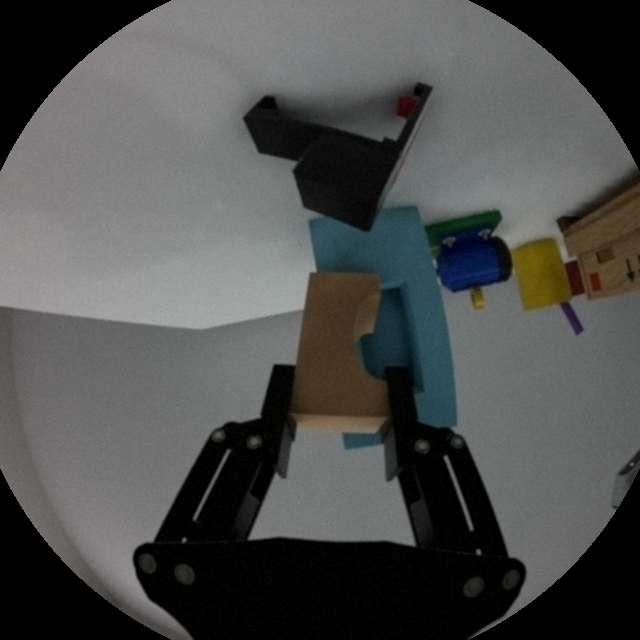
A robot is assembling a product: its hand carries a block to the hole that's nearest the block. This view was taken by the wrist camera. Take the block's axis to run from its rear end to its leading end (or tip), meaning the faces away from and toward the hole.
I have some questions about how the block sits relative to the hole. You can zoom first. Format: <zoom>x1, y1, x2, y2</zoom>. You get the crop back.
<zoom>270, 220, 520, 470</zoom>
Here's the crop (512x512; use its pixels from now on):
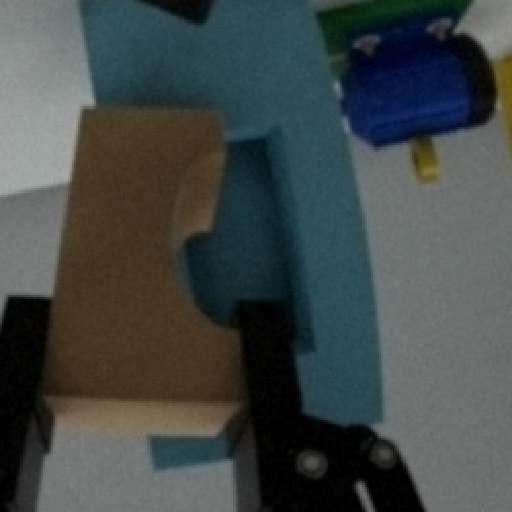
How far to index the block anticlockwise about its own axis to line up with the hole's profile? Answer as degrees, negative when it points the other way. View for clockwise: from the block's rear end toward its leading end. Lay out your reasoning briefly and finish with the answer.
Across its leading end, its midline runs from (78, 296) to (212, 301)
Matched to the hole, that would run from (78, 308) to (210, 289)
So it's rolled about 11° clockwise
Answer: 11
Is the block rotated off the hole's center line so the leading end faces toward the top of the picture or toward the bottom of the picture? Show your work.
Leading end at (145, 299)
20 mm back along its center line: (147, 252)
If it were straight, that would be at (144, 311)
The difference has a component of 58.1 px toward the top of the picture
At about 5.57 px/mm, that's 58.1 / 5.57 = 10.4 mm
Its rear end leans asin(10.4 / 20) = 31° that way, so its leading end points toward the bottom of the picture
Answer: down
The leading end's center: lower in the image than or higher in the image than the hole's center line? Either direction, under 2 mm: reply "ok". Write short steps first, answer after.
Leading end at (145, 299), hole at (245, 248)
Gap along the axis ≈ 15.6 mm
Pushed straight in, it lands at (146, 292)
Its miss has a component of 43.7 px toward the bottom of the picture
Scale that way ≈ 4.04 px/mm
Offset = 43.7 / 4.04 = 10.8 mm
Answer: lower
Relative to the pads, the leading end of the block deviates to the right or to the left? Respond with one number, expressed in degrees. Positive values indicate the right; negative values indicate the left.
0
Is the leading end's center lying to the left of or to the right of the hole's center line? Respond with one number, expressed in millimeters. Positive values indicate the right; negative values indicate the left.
-24.8
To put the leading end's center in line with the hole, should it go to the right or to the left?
right
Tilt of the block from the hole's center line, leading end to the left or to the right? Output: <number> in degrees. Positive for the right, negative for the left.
-2
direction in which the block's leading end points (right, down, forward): [0.06, 0.59, 0.81]
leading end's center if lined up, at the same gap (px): (258, 248)
